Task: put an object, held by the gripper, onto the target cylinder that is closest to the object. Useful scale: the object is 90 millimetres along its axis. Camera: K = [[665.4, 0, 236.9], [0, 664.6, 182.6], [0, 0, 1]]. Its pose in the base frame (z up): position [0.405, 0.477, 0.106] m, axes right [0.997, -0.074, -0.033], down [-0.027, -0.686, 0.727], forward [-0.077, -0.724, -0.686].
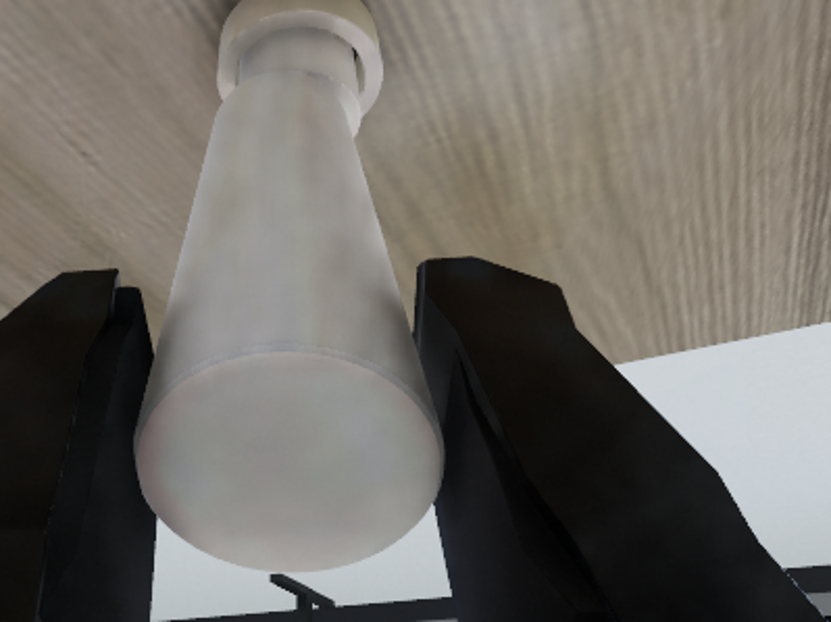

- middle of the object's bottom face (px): (280, 137)
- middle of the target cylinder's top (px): (298, 122)
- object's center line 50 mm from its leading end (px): (283, 255)
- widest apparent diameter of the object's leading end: 136 px
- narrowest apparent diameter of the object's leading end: 127 px
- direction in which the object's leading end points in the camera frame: [0.05, -0.42, 0.91]
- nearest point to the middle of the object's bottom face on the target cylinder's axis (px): (300, 151)
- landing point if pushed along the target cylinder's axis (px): (280, 108)
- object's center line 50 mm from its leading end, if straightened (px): (283, 342)
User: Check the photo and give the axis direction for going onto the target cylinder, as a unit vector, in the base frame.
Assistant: [0.00, 0.00, -1.00]
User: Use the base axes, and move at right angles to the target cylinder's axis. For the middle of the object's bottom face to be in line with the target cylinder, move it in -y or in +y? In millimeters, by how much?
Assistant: -y, 5 mm
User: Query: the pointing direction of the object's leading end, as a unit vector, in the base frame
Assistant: [-0.01, -0.38, -0.93]
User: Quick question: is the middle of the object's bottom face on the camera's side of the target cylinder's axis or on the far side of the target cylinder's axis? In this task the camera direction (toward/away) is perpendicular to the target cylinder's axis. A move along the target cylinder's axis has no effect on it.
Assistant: camera's side
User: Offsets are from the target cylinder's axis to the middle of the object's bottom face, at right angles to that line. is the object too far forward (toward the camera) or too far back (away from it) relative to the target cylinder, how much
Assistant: too far forward, 5 mm
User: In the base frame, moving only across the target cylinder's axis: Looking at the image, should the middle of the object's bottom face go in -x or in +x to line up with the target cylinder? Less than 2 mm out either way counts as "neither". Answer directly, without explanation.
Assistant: +x
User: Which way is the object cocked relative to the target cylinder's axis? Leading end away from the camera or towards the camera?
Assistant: away
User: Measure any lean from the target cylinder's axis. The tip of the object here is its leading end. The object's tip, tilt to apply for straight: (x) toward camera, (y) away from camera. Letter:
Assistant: x
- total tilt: 22°
